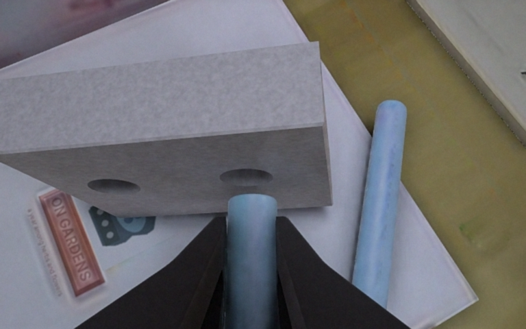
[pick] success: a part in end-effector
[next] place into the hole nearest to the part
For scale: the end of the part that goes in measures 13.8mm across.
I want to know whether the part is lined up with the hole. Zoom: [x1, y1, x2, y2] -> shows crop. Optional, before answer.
[130, 109, 350, 329]
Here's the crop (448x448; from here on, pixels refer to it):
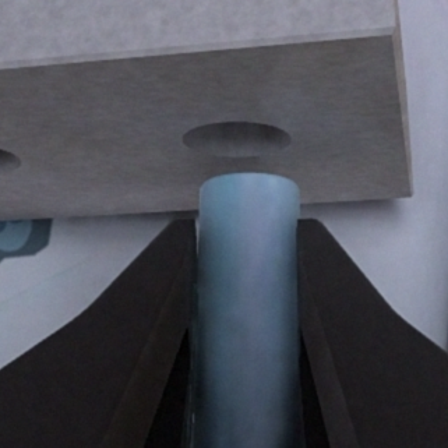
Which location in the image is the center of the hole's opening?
(237, 140)
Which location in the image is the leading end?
(249, 186)
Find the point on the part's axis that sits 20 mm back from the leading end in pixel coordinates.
(248, 334)
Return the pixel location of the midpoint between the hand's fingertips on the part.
(246, 256)
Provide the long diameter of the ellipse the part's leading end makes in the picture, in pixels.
99
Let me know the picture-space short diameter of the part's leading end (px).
28
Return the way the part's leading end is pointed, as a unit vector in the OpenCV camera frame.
[0.00, -0.93, 0.36]
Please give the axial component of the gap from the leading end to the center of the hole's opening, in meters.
0.0053
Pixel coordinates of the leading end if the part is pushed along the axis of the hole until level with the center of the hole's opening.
(249, 150)
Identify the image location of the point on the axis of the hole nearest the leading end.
(236, 178)
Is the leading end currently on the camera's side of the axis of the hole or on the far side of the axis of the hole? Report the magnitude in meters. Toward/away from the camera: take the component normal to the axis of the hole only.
0.0042 m to the far side
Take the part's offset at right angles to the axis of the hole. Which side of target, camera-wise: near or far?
Far.
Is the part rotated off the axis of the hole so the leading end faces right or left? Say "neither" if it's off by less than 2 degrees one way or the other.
neither
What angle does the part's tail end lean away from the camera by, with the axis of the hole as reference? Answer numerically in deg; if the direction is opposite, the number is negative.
0
